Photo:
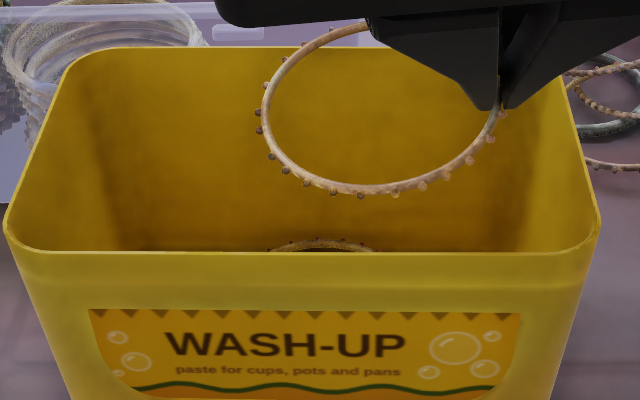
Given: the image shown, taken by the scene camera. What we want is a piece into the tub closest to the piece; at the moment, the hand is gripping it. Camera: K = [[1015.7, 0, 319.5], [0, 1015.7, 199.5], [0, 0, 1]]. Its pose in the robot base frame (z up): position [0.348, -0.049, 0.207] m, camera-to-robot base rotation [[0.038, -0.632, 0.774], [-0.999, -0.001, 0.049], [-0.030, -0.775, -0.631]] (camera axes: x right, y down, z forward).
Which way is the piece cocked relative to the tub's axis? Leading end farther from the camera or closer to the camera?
farther

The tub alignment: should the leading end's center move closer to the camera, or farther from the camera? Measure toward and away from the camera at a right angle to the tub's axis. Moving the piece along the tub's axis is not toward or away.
closer

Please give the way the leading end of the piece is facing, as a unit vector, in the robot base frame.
[0.19, -0.12, -0.97]

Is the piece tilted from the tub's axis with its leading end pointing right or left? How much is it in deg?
right, 7°

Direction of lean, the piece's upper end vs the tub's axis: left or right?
left

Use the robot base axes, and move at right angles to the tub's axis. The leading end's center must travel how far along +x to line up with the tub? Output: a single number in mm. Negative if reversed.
-2

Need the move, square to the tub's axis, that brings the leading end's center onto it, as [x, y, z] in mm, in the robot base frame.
[-2.1, 17.7, 0.0]
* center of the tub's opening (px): (303, 138)
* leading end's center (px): (379, 104)
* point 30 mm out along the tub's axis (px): (298, 24)
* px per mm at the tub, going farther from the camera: 2.5
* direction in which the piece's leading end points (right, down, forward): [0.16, 0.63, 0.76]
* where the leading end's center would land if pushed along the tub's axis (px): (379, 132)
